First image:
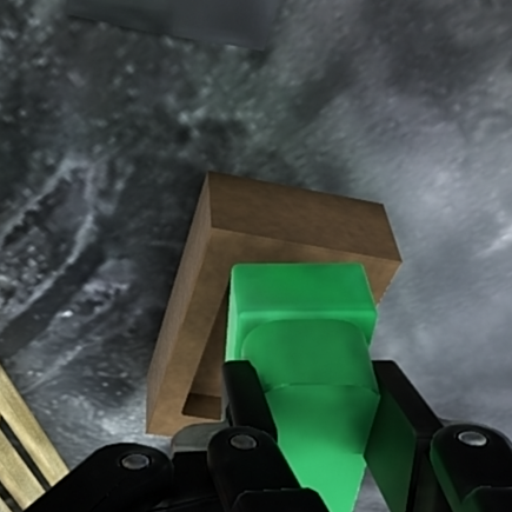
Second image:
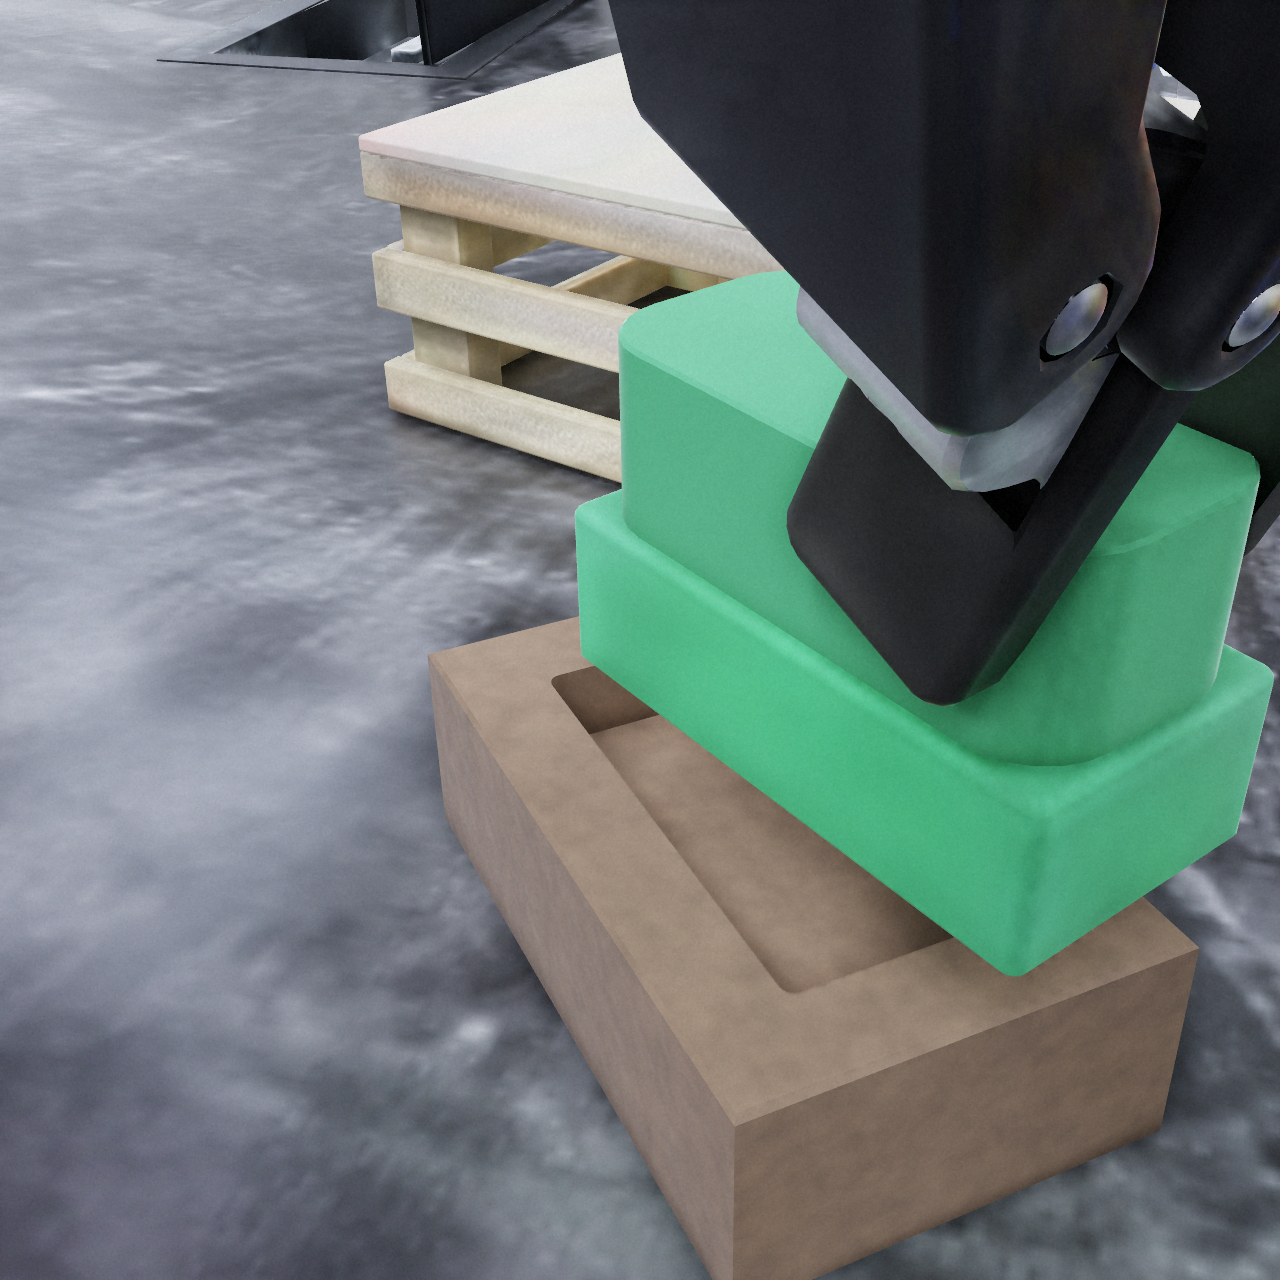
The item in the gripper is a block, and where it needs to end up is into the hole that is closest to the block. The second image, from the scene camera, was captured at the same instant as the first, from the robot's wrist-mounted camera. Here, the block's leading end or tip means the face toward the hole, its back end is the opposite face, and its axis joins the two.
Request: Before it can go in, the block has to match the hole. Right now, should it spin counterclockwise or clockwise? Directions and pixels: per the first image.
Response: clockwise

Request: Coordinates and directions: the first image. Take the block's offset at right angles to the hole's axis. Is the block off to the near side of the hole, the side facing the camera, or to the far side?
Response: near

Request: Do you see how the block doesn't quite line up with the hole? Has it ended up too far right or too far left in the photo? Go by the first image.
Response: It's ended up too far right.

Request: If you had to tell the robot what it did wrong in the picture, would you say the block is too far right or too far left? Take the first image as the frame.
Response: I'd say it's too far right.

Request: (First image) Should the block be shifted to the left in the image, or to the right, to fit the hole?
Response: It should be shifted to the left.
